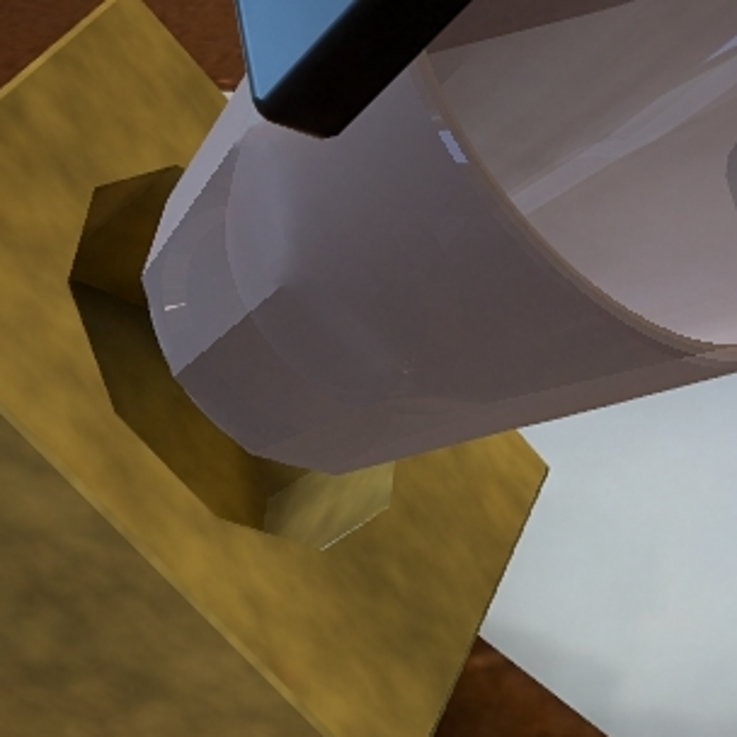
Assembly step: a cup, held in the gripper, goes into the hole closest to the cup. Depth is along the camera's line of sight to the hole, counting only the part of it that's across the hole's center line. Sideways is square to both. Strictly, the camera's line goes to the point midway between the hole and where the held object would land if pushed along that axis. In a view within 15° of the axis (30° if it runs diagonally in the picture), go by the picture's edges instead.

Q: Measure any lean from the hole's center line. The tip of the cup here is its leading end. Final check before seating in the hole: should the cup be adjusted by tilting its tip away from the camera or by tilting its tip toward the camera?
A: It should be adjusted by tilting its tip 9.6° toward the camera.
